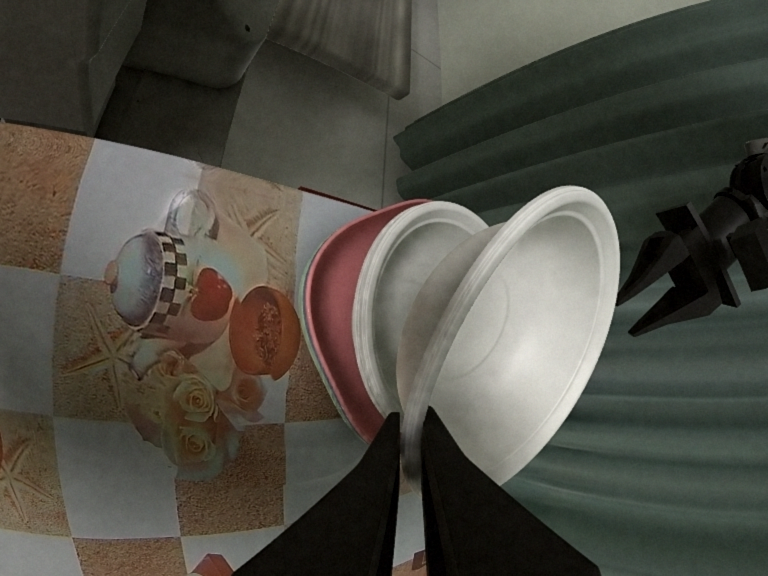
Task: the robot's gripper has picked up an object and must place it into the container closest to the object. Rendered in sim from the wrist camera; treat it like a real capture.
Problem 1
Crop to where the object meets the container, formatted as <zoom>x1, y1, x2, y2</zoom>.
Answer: <zoom>130, 100, 570, 540</zoom>
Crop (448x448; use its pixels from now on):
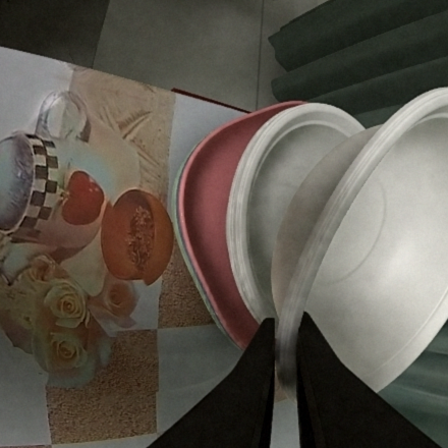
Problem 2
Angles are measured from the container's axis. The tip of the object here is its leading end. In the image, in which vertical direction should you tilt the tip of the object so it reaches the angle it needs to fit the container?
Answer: Down
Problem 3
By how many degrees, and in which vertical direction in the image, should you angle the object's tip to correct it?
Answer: 23° down
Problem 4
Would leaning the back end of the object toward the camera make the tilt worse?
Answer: Yes
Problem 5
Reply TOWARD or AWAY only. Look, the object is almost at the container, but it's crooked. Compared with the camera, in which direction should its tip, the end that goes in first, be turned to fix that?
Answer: TOWARD
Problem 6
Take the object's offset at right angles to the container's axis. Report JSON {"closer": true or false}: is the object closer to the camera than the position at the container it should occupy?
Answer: {"closer": true}
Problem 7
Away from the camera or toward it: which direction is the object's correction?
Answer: Away from the camera.
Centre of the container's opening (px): (339, 226)
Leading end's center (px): (345, 230)
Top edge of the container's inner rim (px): (336, 113)
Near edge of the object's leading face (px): (279, 229)
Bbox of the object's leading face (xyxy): [275, 144, 396, 304]
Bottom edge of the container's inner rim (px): (337, 339)
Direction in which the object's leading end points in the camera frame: [-0.56, -0.31, 0.77]
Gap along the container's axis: 23.5 mm
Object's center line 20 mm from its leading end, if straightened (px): (382, 229)
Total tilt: 23 degrees
